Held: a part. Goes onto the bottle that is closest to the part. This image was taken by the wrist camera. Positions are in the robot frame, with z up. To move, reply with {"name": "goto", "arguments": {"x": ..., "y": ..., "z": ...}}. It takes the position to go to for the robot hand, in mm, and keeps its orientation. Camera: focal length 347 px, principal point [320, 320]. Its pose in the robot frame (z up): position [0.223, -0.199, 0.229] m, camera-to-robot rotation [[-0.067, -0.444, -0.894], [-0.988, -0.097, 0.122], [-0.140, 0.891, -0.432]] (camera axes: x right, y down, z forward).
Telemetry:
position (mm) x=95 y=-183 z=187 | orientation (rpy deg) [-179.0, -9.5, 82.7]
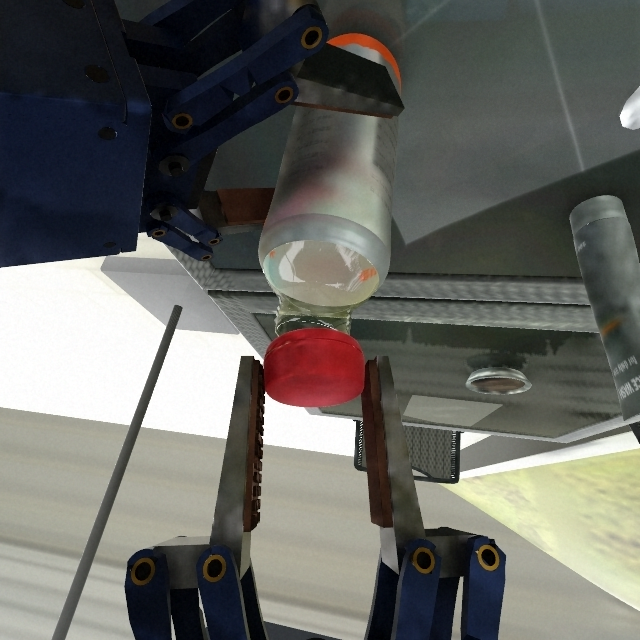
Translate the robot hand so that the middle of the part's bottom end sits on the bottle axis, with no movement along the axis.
{"name": "goto", "arguments": {"x": 95, "y": -181, "z": 187}}

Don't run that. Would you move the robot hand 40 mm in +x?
{"name": "goto", "arguments": {"x": 135, "y": -183, "z": 187}}
